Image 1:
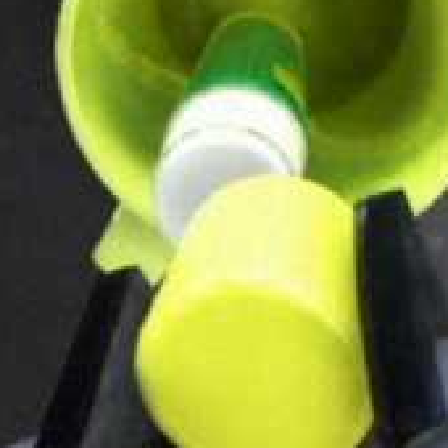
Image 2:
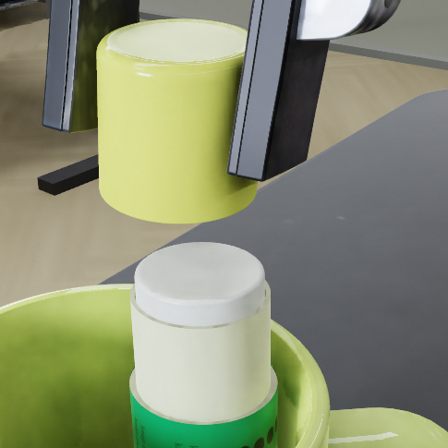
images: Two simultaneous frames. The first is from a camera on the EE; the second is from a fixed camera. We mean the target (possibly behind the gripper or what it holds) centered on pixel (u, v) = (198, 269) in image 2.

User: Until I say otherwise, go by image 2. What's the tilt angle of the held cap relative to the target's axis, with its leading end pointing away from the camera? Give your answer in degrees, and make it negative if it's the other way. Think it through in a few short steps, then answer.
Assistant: If it were straight, the held cap would be seen about 67° from end-on
It's seen about 64° from end-on
Its rear end leans 67 - 64 = 3° nearer to the camera, so its leading end points further from the camera
Final answer: 3
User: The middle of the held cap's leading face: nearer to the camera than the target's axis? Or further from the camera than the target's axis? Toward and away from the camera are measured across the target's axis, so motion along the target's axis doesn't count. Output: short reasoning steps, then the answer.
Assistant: Image 2: leading end at (177, 186), target at (198, 269)
Image 1: leading end at (278, 264), target at (222, 206)
Let g be the gap along the axis, d the offset away from image 2's camera, and s the offset to the right in image 2
s ≈ -3.6 mm
In image 2 it looks 16.2 mm out along the axis: 0.88 g + 0.47 d + 0.01 s = 16.2
In image 1 it looks 10.6 mm across the axis (right is positive): 0.9 d - 0.44 s = 10.6
Solving: g = 13.1 mm, d = 10.0 mm
Final answer: further
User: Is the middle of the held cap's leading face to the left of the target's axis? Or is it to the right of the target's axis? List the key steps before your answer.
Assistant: Leading end at (177, 186), target at (198, 269)
Gap along the axis ≈ 13.0 mm
Pushed straight on, it lands at (179, 246)
Its miss has a component of 18.4 px to the left
Scale that way ≈ 5.12 px/mm
Offset = 18.4 / 5.12 = 3.6 mm
Final answer: left
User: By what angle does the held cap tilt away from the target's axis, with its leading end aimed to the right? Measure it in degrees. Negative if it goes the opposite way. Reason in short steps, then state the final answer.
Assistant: Leading end at (177, 186)
20 mm back along its center line: (179, 90)
If it were straight, that would be at (173, 88)
The difference has a component of 5.5 px to the right
At about 5.4 px/mm, that's 5.5 / 5.4 = 1.0 mm
Its rear end leans asin(1.0 / 20) = 3° that way, so its leading end points to the left
Final answer: -3
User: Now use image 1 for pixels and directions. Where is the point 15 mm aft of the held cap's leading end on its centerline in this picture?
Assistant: (266, 318)
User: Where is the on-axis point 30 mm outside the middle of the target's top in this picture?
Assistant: (200, 302)
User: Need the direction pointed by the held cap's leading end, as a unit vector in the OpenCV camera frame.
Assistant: [0.17, -0.31, 0.93]
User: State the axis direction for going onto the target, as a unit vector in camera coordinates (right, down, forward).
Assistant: [0.09, -0.31, 0.95]
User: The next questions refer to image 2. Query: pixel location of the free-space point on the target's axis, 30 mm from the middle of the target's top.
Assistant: (194, 119)
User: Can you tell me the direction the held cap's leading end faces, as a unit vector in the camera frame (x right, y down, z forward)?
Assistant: [0.03, 0.88, 0.47]
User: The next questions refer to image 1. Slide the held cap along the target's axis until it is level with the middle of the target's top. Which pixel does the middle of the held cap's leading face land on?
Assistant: (280, 226)
